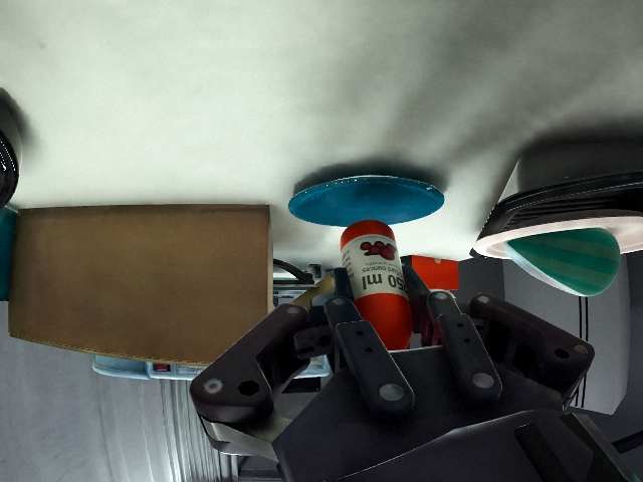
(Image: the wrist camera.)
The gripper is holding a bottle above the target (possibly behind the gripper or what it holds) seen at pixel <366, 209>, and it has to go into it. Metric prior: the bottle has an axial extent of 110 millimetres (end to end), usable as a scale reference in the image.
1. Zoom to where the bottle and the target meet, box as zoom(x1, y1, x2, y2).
zoom(280, 100, 520, 340)
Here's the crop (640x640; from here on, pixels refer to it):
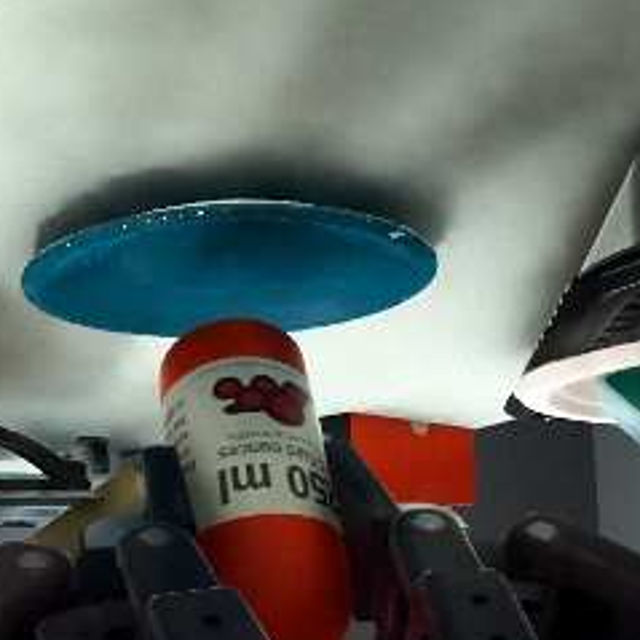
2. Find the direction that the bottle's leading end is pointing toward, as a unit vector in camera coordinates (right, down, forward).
[-0.01, -0.73, 0.69]
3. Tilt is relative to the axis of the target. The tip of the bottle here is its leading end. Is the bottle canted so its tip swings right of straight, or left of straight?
Left
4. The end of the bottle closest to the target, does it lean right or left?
It leans left.
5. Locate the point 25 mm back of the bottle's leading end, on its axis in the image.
[243, 448]
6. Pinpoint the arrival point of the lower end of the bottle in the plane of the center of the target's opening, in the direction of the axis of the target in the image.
[226, 290]
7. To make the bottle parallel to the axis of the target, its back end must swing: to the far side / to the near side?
far side
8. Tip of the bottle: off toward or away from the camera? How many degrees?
Away, 32°
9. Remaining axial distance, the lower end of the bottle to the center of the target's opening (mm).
18 mm
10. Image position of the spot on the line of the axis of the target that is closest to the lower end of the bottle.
[234, 363]
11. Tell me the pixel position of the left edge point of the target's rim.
[47, 301]
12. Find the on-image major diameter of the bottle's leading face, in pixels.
136
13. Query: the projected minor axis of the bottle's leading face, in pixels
94
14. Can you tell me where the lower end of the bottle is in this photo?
[230, 363]
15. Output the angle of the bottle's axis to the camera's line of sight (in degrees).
47
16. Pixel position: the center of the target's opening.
[230, 291]
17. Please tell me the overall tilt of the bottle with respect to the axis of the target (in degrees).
32
